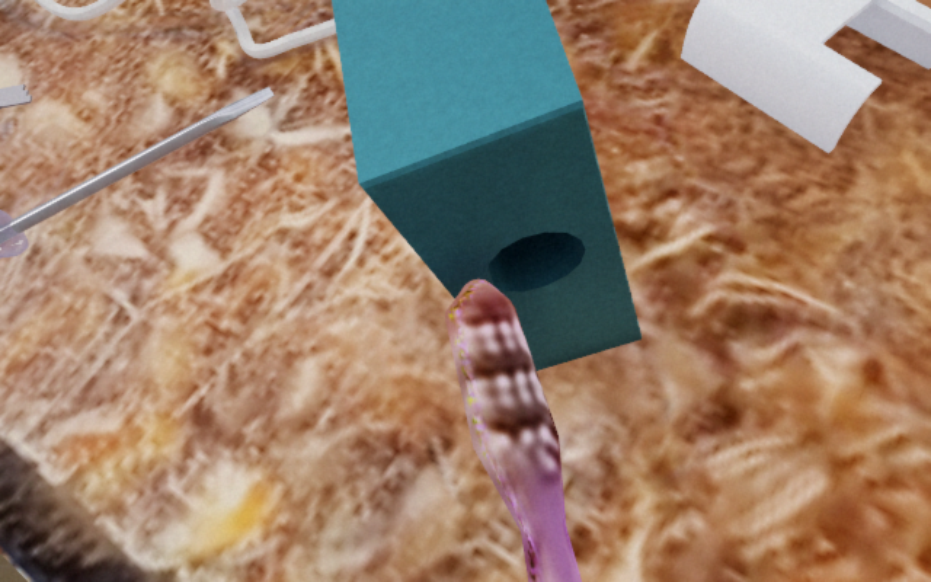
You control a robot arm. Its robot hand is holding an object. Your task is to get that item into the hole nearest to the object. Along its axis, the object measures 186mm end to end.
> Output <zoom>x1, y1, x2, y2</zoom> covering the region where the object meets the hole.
<zoom>230, 72, 740, 582</zoom>
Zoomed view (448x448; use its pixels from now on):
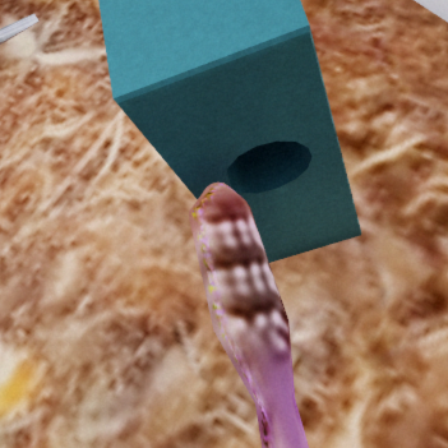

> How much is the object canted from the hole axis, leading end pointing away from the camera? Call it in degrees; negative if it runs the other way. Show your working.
Leading end at (214, 192)
30 mm back along its center line: (252, 346)
If it were straight, that would be at (250, 346)
The difference has a component of 0.2 px further from the camera
At about 1.41 px/mm, that's 0.2 / 1.41 = 0.1 mm
Its tail end leans asin(0.1 / 30) = 0° that way
Answer: 0

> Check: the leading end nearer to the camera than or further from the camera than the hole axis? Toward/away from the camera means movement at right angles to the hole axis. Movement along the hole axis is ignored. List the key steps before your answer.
Leading end at (214, 192), hole at (266, 169)
Gap along the axis ≈ 4.8 mm
Pushed straight in, it lands at (209, 170)
Its miss has a component of 12.6 px nearer to the camera
Scale that way ≈ 2.48 px/mm
Offset = 12.6 / 2.48 = 5.1 mm
Answer: Nearer

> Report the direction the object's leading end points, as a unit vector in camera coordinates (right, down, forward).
[-0.20, -0.86, 0.46]

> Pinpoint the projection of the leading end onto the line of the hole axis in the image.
(272, 189)
